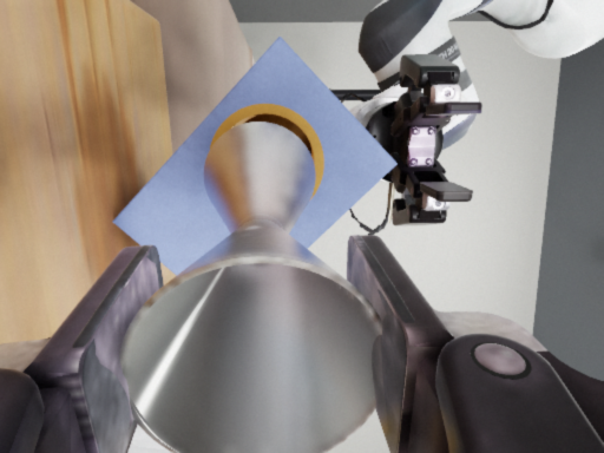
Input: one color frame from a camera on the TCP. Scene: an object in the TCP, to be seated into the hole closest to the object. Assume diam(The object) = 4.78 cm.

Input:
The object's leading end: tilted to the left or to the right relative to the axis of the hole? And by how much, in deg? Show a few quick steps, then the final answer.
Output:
Leading end at (260, 178)
50 mm back along its center line: (260, 221)
If it were straight, that would be at (246, 205)
The difference has a component of 13.2 px to the right
At about 3.23 px/mm, that's 13.2 / 3.23 = 4.1 mm
Its tail end leans asin(4.1 / 50) = 5° that way, so its leading end points to the left
=> 5 degrees left
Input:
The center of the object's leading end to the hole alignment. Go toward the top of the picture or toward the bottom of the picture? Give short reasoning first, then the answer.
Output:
Leading end at (260, 178), hole at (266, 163)
Gap along the axis ≈ 31.9 mm
Pushed straight in, it lands at (265, 167)
Its miss has a component of 4.0 px toward the bottom of the picture
Scale that way ≈ 1.97 px/mm
Offset = 4.0 / 1.97 = 2.0 mm
=> up
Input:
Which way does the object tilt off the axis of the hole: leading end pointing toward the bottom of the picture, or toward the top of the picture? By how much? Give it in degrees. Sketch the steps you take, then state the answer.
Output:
Leading end at (260, 178)
50 mm back along its center line: (260, 221)
If it were straight, that would be at (246, 205)
The difference has a component of 16.2 px toward the bottom of the picture
At about 3.12 px/mm, that's 16.2 / 3.12 = 5.2 mm
Its tail end leans asin(5.2 / 50) = 6° that way, so its leading end points toward the top of the picture
=> 6 degrees up
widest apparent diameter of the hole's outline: 98 px
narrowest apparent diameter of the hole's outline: 95 px
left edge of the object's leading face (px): (203, 179)
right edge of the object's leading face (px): (315, 177)
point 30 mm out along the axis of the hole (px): (261, 173)
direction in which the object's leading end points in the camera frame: [-0.10, -0.38, 0.92]
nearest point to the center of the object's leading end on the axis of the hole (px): (261, 173)
